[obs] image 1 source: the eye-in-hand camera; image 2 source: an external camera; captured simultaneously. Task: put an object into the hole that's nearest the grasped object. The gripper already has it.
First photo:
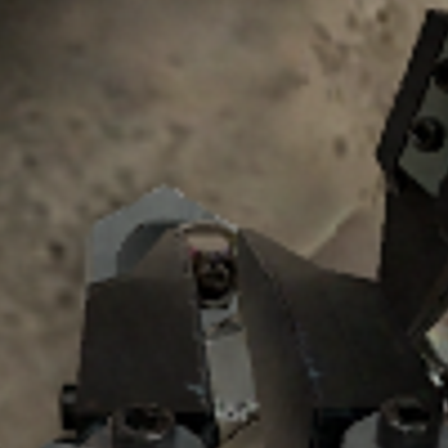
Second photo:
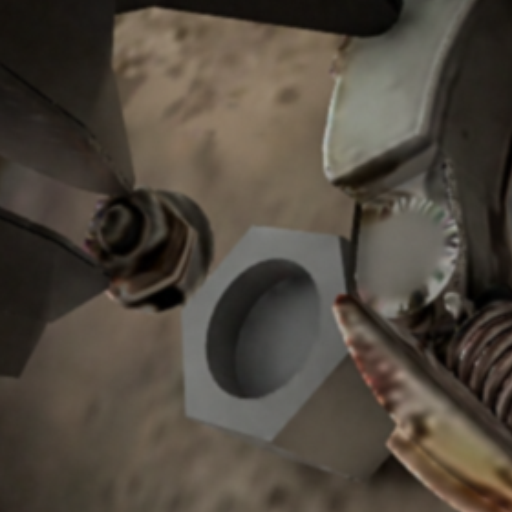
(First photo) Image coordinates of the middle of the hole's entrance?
(166, 268)

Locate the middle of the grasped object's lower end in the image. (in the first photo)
(201, 264)

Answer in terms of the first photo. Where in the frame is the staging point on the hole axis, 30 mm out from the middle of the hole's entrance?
(200, 244)

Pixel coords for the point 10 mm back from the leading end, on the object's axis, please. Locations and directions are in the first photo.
(212, 283)

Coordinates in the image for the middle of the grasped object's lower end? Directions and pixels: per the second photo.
(155, 252)

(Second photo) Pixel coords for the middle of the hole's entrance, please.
(261, 327)

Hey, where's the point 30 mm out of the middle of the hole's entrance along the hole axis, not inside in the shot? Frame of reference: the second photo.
(93, 240)

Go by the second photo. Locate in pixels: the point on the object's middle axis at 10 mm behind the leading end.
(121, 228)

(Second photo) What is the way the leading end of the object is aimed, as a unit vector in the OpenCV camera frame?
[0.31, 0.32, 0.90]

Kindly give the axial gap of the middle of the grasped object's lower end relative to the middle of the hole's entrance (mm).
23 mm

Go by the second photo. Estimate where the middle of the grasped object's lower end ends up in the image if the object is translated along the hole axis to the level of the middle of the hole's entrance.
(277, 316)

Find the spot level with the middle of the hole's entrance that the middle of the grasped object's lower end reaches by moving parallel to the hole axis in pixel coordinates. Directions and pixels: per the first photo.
(176, 279)

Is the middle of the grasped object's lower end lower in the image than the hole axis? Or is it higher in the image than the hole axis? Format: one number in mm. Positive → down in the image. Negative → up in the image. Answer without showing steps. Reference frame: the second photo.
-2

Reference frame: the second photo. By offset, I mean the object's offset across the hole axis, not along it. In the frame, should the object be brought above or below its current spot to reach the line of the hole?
Below

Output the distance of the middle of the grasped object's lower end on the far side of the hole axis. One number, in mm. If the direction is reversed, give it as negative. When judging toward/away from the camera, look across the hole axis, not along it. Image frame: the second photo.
-2

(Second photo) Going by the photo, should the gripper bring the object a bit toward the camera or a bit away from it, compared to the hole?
A bit away from the camera, 2 mm.

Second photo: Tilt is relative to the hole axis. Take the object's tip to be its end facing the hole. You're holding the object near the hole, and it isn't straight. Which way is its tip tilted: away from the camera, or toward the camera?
away

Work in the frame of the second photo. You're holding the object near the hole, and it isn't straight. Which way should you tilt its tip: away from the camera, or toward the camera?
toward
